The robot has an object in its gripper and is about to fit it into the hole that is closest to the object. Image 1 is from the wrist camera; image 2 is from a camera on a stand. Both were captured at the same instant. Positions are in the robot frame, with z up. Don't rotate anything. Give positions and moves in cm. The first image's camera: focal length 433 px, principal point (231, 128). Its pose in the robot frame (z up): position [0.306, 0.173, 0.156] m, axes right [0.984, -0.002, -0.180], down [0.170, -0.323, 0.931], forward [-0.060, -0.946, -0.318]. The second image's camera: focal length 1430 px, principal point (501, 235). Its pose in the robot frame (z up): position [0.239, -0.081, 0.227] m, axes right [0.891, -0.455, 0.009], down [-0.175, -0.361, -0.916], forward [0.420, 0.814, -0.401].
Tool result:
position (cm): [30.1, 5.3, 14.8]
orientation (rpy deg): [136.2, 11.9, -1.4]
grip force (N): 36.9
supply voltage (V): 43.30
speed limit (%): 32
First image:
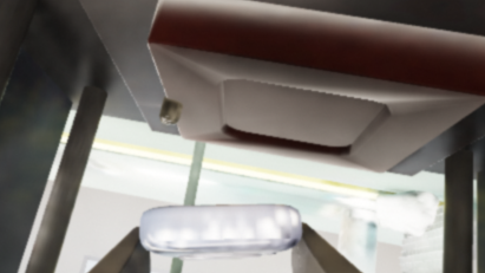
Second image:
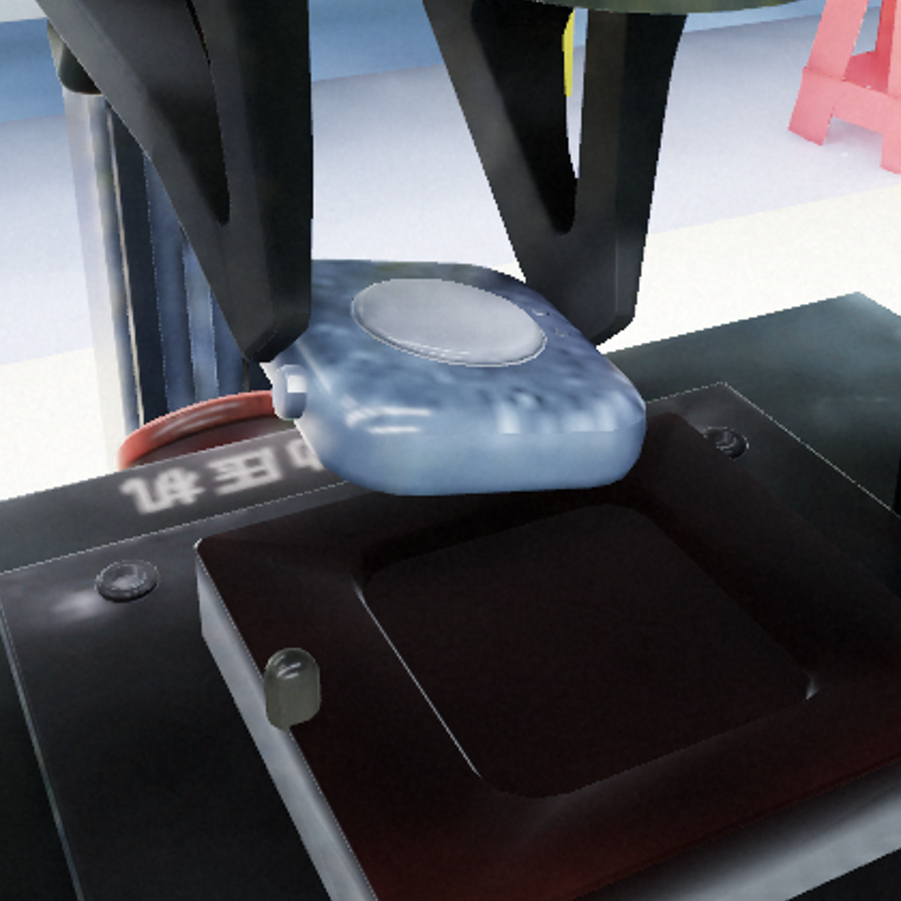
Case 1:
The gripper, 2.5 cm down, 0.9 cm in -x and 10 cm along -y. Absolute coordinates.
[29.2, -4.7, 12.3]
